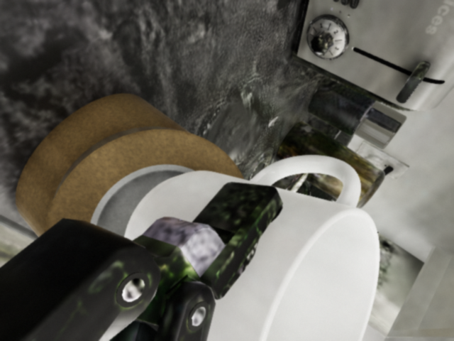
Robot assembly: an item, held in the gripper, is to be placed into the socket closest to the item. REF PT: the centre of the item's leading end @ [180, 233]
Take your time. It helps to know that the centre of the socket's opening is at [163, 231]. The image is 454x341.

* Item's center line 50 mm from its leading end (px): [244, 270]
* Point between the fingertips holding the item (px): [294, 251]
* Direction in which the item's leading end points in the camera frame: [-0.67, -0.17, 0.72]
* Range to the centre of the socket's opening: 18.3 cm
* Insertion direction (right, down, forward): [-0.43, -0.20, 0.88]

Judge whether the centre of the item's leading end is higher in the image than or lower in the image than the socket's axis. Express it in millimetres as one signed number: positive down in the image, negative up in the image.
-5

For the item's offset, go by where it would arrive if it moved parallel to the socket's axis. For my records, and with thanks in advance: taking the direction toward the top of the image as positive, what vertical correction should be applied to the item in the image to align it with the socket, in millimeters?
-5 mm

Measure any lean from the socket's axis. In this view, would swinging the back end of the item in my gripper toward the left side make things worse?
No
